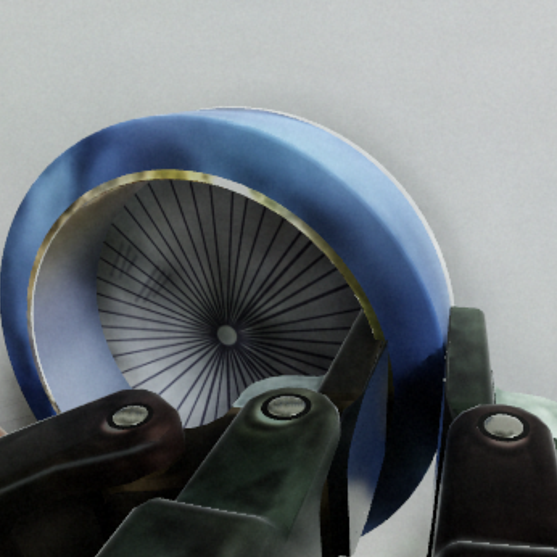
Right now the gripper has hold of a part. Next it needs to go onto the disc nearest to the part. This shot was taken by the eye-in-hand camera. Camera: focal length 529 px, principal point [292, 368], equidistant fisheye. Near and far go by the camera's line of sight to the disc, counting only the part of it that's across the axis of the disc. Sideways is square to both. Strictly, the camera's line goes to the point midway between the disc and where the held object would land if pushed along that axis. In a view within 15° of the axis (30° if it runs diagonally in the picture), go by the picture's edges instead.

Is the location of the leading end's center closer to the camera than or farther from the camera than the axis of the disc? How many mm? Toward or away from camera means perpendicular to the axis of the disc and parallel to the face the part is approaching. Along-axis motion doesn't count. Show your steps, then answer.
Leading end at [232, 327], disc at [226, 336]
Gap along the axis ≈ 3.3 mm
Pushed straight on, it lands at [238, 322]
Its miss has a component of 18.2 px closer to the camera
Scale that way ≈ 3.7 px/mm
Offset = 18.2 / 3.7 = 4.9 mm
=> Closer, 4.9 mm
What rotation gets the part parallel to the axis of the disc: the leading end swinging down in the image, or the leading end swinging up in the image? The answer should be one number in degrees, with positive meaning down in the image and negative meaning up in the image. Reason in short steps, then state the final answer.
Leading end at [232, 327]
20 mm back along its center line: [192, 371]
If it were straight, that would be at [191, 365]
The difference has a component of 4.8 px down in the image
At about 5.24 px/mm, that's 4.8 / 5.24 = 0.9 mm
Its rear end leans asin(0.9 / 20) = 3° that way, so its leading end points up in the image
=> 3
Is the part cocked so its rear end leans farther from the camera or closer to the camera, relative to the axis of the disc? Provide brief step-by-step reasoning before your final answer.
If it were straight, the part would be seen about 32° from end-on
It's seen about 34° from end-on
Its rear end leans 34 - 32 = 2° farther from the camera, so its leading end points closer to the camera
=> Farther
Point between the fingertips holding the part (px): [420, 352]
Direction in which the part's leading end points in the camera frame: [0.29, -0.48, 0.83]
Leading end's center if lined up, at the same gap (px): [220, 341]
